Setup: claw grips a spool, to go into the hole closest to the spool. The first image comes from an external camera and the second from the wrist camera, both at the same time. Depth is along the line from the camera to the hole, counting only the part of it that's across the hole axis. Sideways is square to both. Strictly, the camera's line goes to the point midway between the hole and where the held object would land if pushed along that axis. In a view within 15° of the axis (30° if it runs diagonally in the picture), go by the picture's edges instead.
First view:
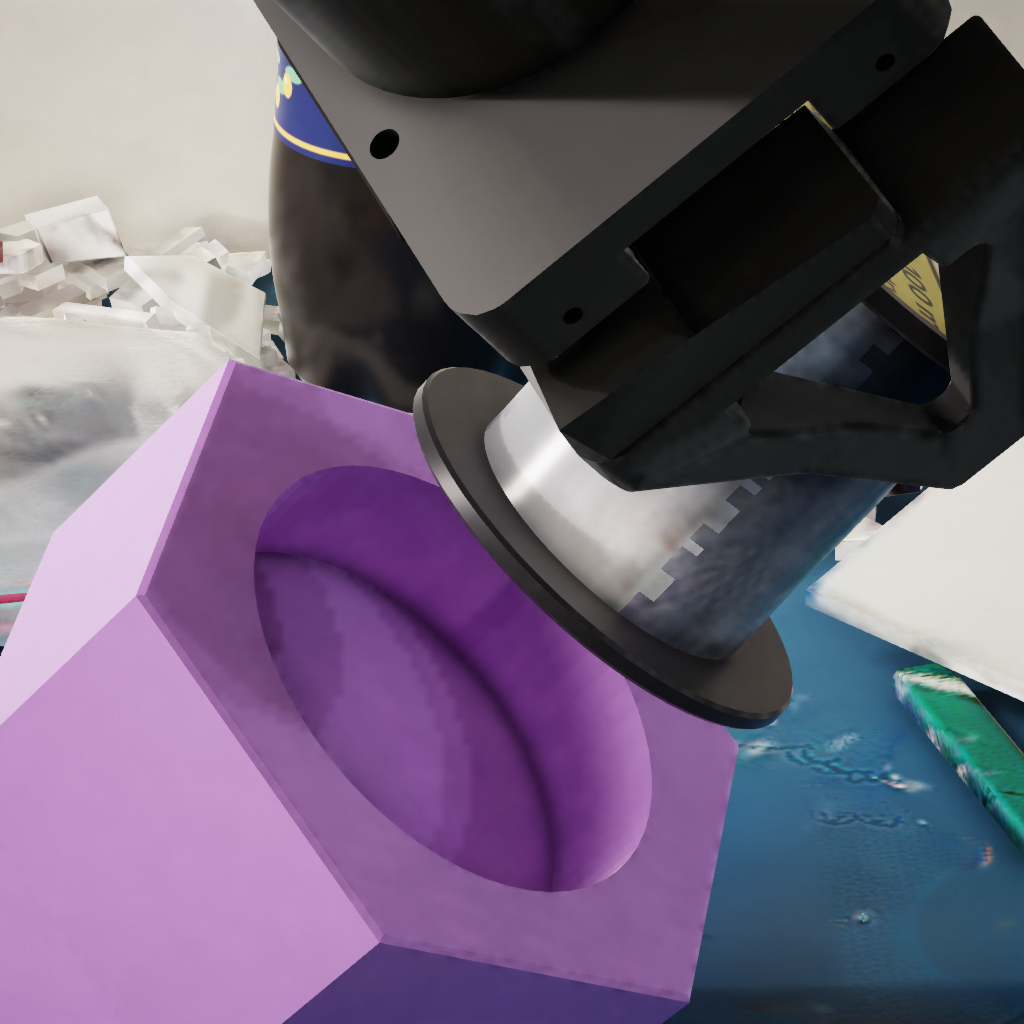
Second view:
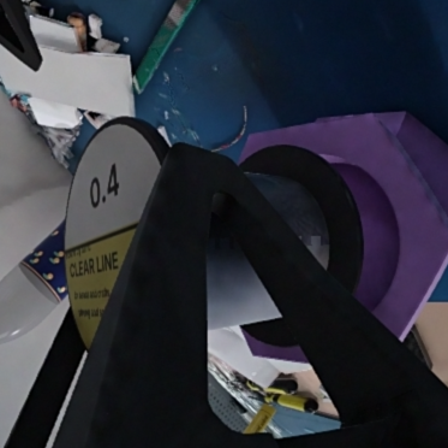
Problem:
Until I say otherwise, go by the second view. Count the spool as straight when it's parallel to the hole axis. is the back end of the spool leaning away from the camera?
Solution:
yes
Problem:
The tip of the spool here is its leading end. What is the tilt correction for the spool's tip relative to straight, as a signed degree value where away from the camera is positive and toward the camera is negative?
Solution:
+14.9°
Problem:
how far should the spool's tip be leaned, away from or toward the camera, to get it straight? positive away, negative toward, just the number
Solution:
+14.9°
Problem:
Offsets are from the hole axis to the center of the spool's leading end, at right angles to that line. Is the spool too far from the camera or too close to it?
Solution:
Too close to the camera, by 0.9 mm.
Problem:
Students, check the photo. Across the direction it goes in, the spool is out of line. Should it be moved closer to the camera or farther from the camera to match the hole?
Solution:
Farther
